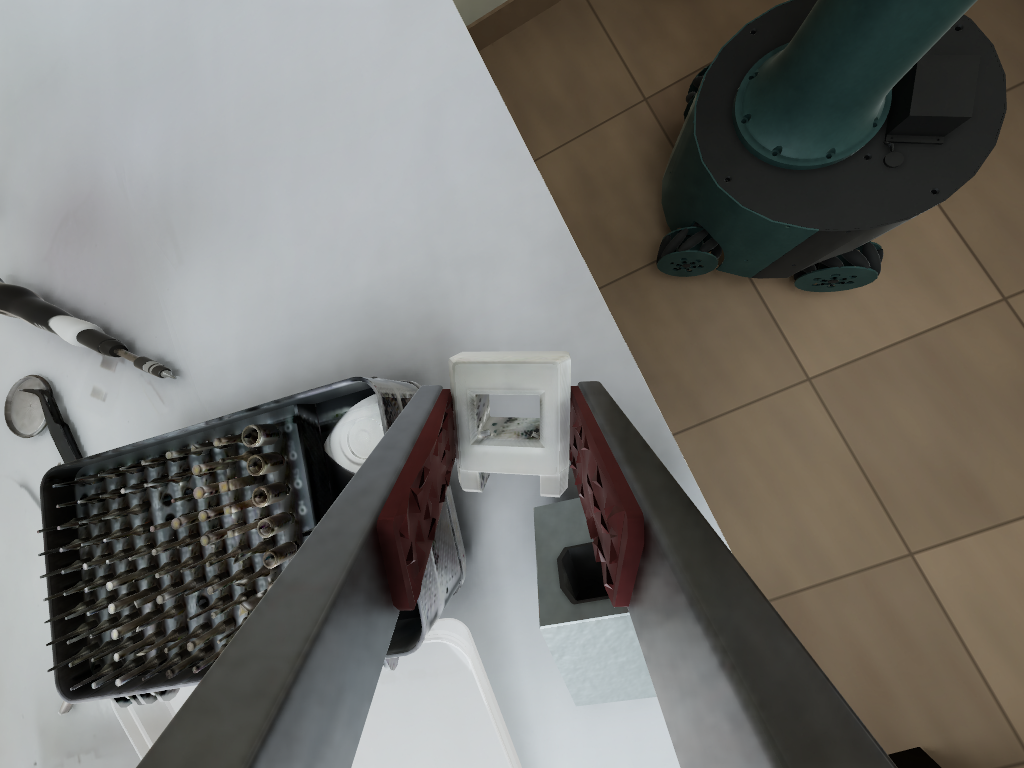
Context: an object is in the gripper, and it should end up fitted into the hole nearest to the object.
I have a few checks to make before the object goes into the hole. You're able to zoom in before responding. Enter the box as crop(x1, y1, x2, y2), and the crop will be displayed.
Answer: crop(360, 280, 830, 750)
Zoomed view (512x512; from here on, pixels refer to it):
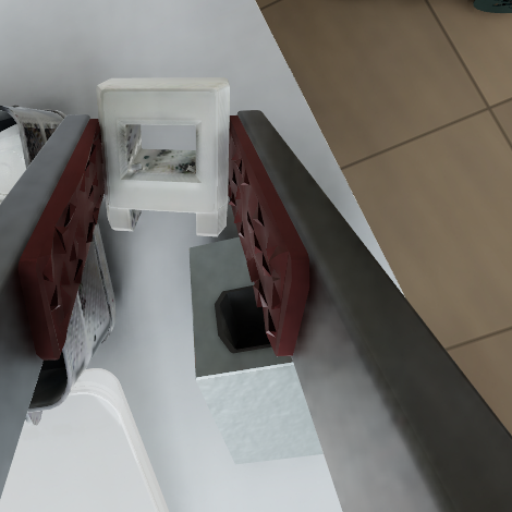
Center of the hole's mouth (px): [273, 311]
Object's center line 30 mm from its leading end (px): [163, 96]
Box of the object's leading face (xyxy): [105, 208, 225, 241]
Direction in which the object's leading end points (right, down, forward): [0.03, 0.97, 0.25]
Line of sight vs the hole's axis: 34 deg
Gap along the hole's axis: 37.5 mm
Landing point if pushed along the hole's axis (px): [208, 325]
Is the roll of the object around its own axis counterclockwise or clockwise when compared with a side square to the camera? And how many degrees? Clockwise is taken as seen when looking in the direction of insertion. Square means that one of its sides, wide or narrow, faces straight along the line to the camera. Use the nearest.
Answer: Clockwise, 9 deg
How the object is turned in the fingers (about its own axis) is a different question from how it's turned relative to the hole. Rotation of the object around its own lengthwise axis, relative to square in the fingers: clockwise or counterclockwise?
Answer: Clockwise
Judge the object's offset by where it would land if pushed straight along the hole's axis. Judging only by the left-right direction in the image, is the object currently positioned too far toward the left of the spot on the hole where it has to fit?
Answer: Yes
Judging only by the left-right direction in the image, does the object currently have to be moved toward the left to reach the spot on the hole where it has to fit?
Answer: No
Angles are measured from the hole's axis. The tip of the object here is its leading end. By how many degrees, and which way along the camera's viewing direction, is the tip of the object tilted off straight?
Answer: 8° toward the camera
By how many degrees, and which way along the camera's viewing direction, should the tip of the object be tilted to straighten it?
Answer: 8° away from the camera
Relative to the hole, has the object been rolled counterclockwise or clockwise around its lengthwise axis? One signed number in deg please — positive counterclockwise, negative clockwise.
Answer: -6
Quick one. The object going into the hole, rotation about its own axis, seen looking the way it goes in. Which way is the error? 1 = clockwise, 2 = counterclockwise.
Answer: 1
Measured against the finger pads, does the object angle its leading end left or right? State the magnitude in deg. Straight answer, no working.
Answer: 0 deg
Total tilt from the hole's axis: 18 deg
